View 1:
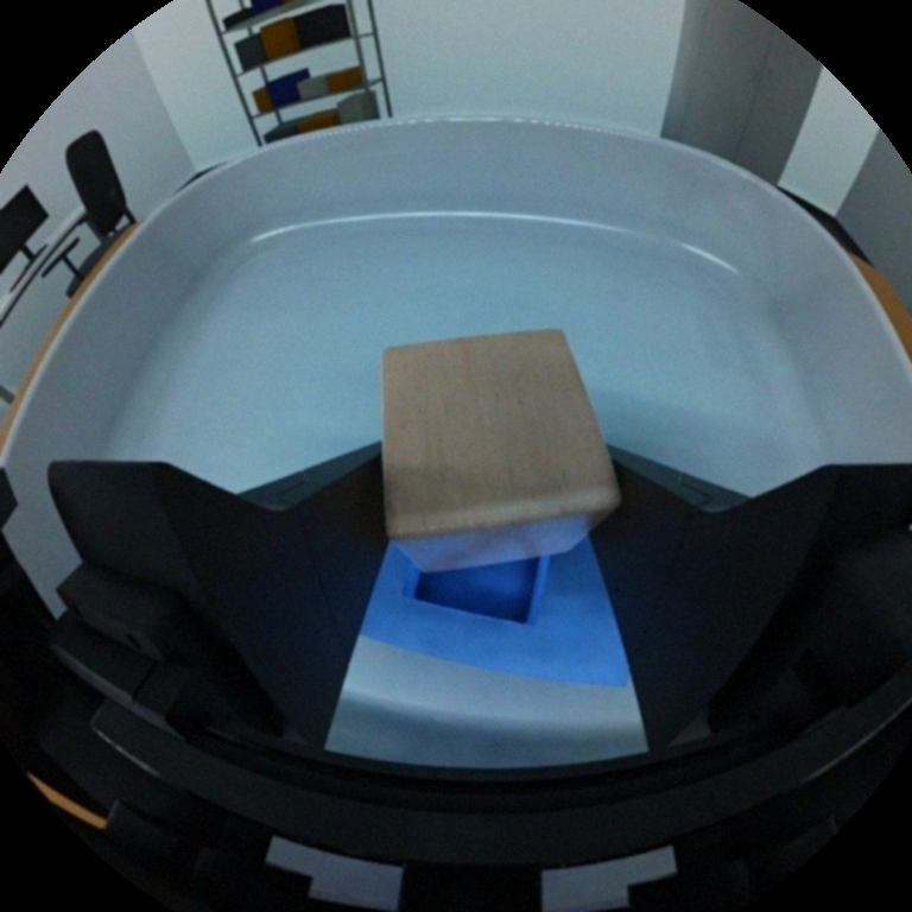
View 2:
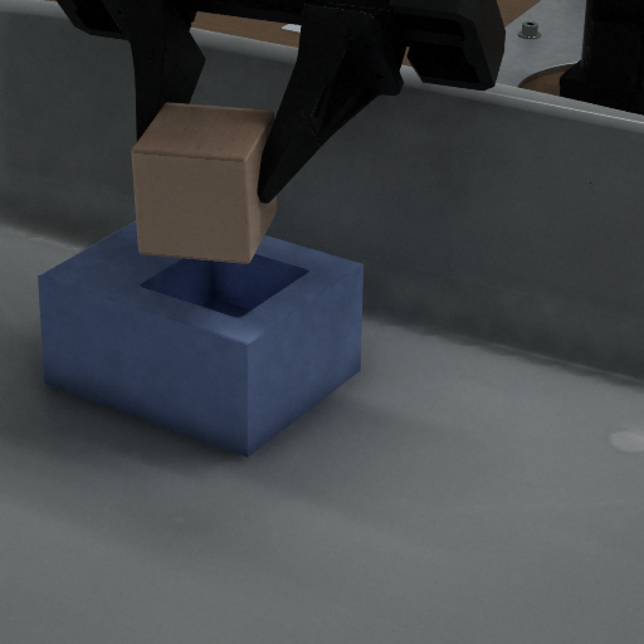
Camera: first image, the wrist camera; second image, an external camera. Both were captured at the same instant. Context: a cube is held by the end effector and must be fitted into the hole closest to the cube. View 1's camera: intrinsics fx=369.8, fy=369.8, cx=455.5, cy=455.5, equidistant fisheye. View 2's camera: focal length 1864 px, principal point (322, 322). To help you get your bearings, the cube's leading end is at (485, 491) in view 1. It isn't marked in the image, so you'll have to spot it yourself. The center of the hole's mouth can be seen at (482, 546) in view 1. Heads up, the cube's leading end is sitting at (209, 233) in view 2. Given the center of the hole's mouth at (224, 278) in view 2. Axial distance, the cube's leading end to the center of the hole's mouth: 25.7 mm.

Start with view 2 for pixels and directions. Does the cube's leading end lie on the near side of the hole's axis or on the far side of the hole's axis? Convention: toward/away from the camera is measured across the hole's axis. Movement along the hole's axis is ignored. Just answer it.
Near side
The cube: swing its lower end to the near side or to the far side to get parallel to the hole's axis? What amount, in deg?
Near side, 2 degrees
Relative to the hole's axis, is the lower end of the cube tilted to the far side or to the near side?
Far side
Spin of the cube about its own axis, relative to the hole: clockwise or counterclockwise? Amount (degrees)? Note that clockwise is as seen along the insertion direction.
Counterclockwise, 21 degrees
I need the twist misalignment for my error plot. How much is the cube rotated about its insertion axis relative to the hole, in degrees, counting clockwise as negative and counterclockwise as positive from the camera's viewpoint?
21°
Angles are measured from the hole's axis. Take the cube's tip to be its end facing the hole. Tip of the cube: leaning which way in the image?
Right
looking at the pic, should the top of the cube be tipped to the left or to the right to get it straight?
right
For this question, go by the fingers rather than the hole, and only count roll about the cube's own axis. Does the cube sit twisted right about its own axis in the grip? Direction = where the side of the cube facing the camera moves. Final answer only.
Yes
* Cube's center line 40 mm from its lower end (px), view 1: (489, 425)
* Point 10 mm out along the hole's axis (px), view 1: (483, 542)
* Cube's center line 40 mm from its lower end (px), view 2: (204, 141)
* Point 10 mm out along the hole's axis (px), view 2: (224, 256)
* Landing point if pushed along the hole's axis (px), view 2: (210, 291)
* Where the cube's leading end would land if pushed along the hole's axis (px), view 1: (485, 511)
